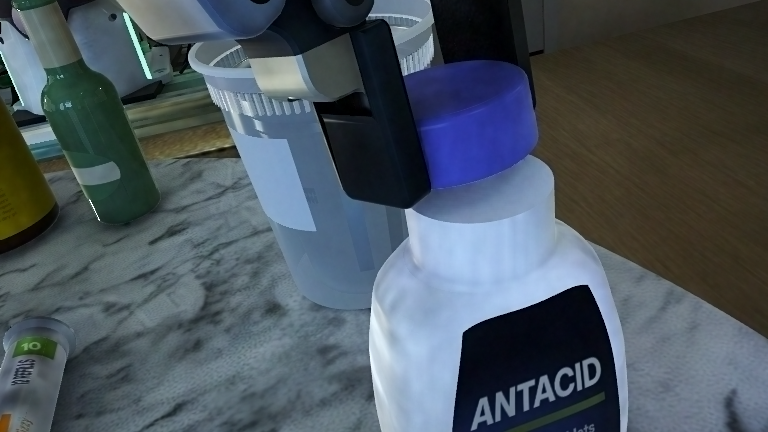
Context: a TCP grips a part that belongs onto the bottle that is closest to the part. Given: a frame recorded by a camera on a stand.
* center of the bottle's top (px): (475, 181)
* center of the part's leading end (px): (451, 149)
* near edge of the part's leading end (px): (454, 188)
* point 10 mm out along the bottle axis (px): (472, 142)
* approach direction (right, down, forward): [0.17, 0.83, 0.52]
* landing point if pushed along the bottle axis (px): (454, 175)

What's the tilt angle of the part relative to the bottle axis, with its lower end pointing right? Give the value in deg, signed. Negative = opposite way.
5

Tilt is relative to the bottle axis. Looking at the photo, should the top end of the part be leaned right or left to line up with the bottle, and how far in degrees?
Right, 5°

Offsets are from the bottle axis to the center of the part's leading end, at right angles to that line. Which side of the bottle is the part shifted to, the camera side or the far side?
The far side, 3.8 mm.

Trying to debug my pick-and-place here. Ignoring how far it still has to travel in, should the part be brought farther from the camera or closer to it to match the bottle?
Closer

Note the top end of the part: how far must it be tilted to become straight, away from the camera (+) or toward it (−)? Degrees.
-3°
